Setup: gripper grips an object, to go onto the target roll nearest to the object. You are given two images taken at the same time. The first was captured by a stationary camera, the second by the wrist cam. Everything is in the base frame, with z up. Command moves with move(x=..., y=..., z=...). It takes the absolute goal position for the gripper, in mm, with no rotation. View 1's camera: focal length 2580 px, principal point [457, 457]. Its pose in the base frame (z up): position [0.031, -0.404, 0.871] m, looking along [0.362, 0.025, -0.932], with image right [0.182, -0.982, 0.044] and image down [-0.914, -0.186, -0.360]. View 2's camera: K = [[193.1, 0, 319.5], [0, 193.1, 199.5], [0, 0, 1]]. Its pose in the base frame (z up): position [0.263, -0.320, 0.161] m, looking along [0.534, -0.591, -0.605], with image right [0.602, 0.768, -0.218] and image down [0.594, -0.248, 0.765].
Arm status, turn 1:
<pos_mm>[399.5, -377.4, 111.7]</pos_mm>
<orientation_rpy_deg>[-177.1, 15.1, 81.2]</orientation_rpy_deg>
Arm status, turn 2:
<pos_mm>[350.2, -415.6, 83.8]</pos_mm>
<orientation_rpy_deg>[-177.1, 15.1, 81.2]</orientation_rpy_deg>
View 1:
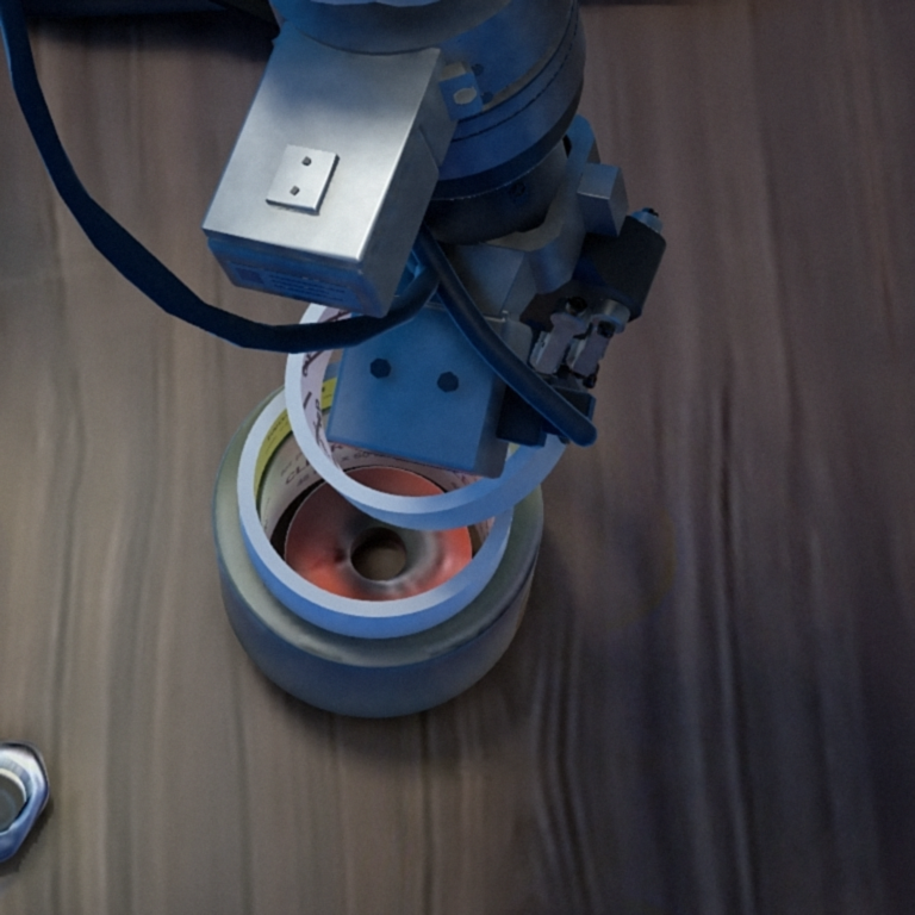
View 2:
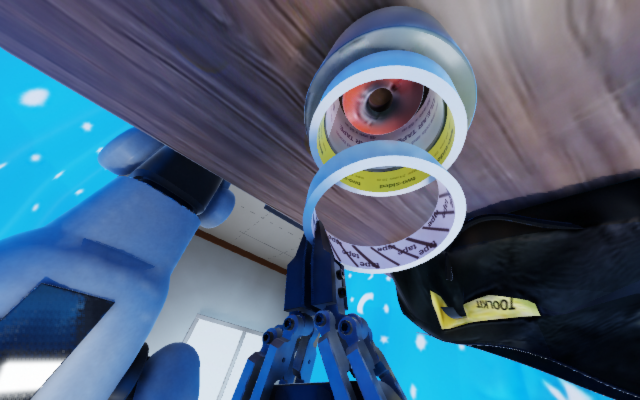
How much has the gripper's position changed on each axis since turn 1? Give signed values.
[-49.3, -38.2, -27.9]
